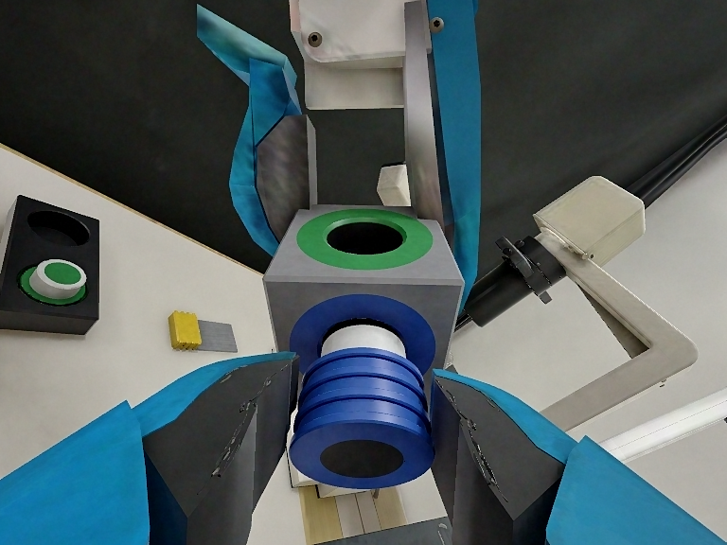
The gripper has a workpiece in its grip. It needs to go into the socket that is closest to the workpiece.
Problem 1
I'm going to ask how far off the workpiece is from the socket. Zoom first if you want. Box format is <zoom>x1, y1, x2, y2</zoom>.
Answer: <zoom>240, 230, 490, 480</zoom>
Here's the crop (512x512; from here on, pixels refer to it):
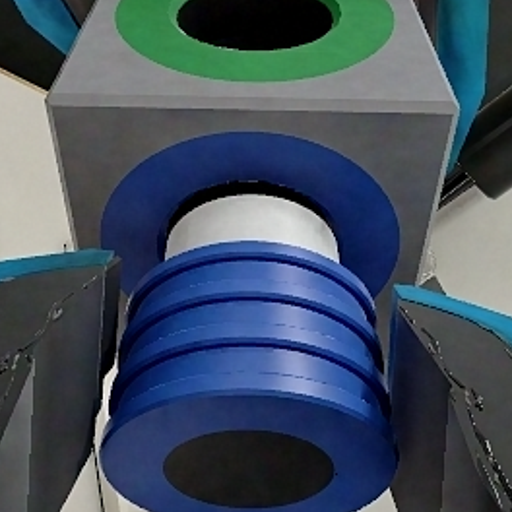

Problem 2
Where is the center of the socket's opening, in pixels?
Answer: [249, 250]

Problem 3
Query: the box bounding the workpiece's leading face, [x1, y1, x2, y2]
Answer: [167, 190, 336, 303]

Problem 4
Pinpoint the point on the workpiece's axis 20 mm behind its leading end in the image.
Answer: [250, 348]

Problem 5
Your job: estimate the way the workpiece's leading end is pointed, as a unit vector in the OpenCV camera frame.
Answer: [0.01, -0.59, 0.81]

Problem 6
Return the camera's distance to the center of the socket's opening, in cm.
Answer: 12.9 cm

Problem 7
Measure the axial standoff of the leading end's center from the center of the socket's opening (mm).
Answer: 2.7 mm

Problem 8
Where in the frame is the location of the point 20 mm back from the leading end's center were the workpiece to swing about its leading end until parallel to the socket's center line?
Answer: [249, 344]

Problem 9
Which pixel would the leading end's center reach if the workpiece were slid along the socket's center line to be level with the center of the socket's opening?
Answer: [252, 240]

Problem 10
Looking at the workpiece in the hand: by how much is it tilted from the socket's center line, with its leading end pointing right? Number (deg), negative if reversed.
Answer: 0

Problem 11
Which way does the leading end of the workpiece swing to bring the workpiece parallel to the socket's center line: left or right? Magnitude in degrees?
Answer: 0°

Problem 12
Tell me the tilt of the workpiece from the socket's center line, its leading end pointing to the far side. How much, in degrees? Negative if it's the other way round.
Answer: -3

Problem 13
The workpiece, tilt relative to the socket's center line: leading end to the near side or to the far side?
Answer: near side

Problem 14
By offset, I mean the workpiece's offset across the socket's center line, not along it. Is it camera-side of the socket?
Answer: Yes.

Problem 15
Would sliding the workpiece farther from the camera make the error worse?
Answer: No
